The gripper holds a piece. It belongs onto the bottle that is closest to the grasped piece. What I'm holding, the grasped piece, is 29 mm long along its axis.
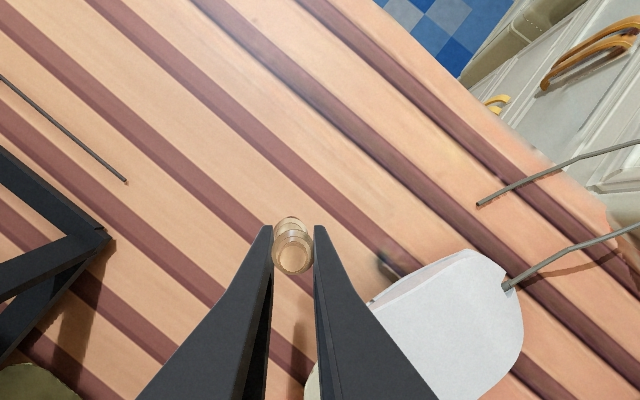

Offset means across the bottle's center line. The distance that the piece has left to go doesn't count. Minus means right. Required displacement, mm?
1.5 mm
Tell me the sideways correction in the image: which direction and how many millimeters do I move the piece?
Left, 1.5 mm
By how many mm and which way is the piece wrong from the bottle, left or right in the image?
1.5 mm right
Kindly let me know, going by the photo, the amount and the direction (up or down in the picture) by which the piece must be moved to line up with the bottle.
Up, 3.6 mm
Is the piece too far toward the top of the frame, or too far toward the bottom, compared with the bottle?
Too far toward the bottom
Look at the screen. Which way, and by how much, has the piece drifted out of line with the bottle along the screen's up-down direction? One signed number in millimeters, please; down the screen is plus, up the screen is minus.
+3.6 mm
